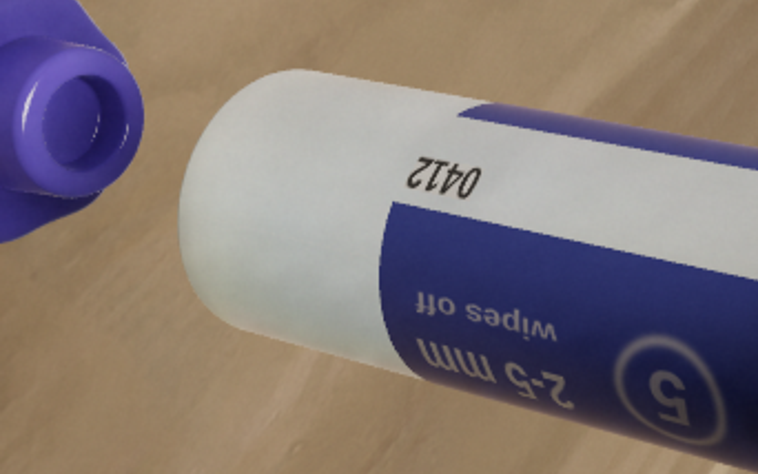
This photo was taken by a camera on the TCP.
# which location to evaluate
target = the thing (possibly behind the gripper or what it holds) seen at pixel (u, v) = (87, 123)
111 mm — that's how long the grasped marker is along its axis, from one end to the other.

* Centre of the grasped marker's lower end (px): [284, 200]
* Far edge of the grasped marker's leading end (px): [375, 215]
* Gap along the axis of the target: 19 mm
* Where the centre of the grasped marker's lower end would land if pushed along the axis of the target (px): [78, 162]
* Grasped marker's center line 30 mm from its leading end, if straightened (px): [681, 274]

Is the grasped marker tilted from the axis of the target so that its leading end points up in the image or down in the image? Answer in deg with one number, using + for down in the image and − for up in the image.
-2

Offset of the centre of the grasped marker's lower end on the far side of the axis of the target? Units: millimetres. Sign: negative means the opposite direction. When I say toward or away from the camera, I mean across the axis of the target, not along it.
0

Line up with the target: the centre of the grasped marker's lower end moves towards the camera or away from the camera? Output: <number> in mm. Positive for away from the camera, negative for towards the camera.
0

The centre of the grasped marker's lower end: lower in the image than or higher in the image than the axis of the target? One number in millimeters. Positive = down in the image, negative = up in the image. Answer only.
+3

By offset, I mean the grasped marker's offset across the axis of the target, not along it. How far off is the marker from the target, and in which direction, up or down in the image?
3 mm down

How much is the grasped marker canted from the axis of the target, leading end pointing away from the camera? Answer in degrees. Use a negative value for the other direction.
+2
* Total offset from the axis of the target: 3 mm
